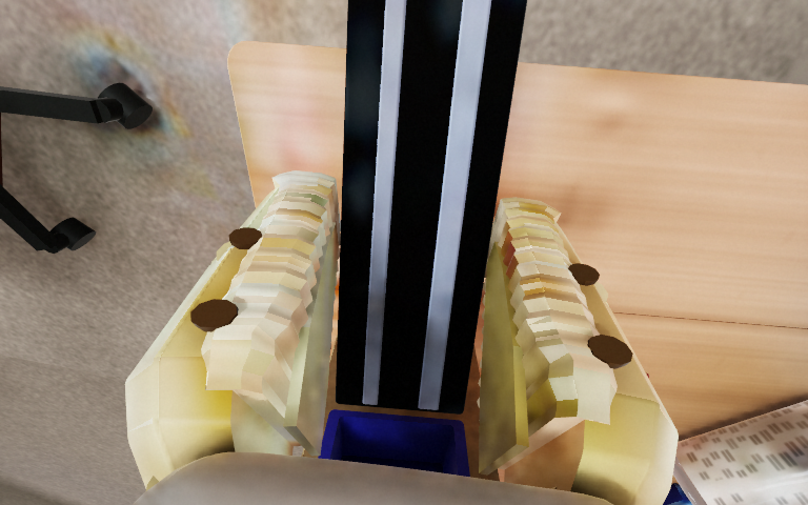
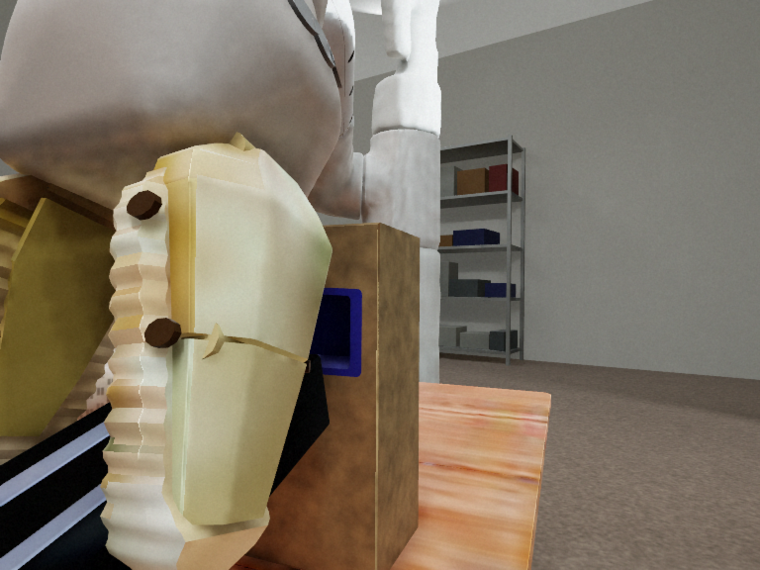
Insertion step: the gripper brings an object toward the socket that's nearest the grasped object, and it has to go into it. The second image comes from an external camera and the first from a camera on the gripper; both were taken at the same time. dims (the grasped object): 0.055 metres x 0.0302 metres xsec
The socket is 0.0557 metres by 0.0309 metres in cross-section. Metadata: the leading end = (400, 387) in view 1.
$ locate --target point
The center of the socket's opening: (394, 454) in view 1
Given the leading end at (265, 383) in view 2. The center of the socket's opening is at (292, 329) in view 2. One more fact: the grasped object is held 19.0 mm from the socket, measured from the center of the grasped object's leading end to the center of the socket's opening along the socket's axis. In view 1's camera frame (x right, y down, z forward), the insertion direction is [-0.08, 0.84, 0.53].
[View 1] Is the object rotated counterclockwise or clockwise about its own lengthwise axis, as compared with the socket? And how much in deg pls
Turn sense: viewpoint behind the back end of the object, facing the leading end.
0 deg
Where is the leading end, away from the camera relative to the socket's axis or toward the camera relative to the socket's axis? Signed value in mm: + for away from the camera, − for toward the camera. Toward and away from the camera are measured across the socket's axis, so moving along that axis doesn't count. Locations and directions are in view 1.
20.2
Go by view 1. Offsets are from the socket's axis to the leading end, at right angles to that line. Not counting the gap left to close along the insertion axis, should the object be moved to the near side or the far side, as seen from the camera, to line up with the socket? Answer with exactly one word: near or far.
near
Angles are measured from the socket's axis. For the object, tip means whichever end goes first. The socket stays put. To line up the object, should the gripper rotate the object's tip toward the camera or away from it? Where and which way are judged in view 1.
Rotate the tip 17° away from the camera.
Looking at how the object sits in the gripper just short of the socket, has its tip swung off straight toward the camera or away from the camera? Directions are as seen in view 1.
Its tip has swung 17° toward the camera.
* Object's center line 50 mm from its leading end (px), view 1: (409, 287)
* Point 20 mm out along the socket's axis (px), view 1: (397, 430)
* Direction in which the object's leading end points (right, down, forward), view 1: [-0.08, 0.96, 0.25]
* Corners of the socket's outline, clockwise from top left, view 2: (240, 293), (350, 294), (349, 369), (239, 361)
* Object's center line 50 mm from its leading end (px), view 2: (172, 459)
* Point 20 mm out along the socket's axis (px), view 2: (265, 332)
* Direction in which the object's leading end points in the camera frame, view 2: [0.35, -0.28, 0.89]
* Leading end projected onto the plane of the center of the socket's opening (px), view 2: (291, 376)
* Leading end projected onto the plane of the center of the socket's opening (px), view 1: (397, 411)
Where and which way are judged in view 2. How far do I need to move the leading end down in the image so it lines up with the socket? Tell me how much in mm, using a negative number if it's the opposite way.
-19.7
